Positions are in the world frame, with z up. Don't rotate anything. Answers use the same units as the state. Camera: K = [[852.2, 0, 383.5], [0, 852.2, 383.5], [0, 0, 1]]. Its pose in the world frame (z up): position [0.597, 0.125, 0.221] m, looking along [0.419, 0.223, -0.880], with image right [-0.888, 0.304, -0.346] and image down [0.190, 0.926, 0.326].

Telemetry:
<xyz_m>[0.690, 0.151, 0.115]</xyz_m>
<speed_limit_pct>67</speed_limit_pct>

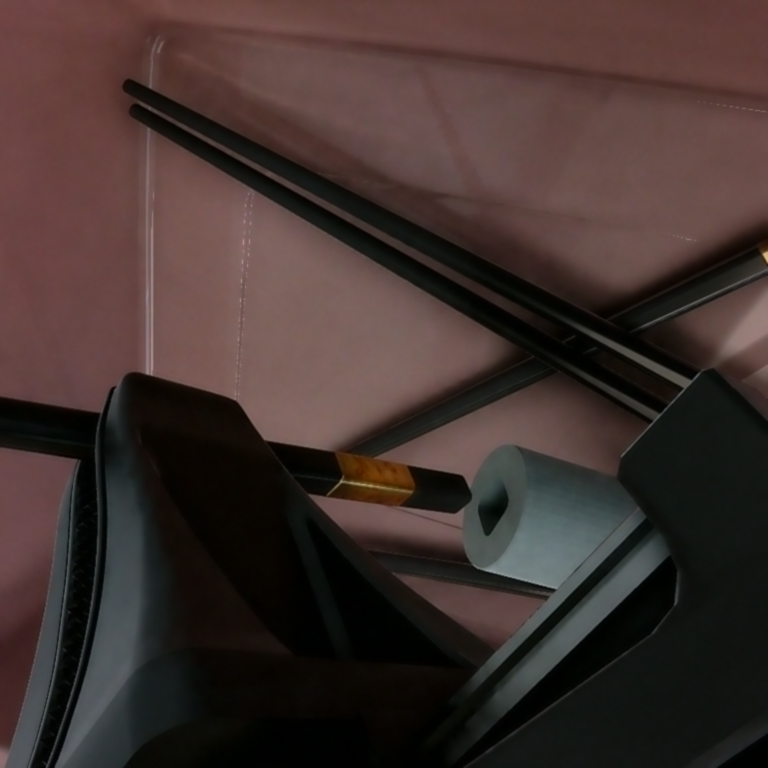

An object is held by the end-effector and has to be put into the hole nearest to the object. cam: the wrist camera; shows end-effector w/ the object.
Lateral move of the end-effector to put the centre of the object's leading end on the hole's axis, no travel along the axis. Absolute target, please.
[0.692, 0.152, 0.113]
